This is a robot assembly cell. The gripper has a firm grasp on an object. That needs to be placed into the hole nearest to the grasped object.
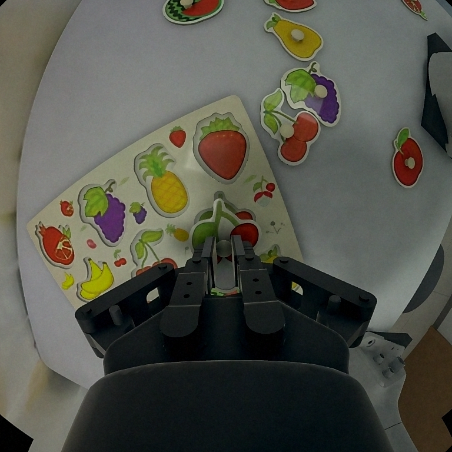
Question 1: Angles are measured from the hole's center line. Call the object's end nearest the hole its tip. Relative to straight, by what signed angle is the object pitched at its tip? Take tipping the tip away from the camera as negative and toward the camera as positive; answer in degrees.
-6°
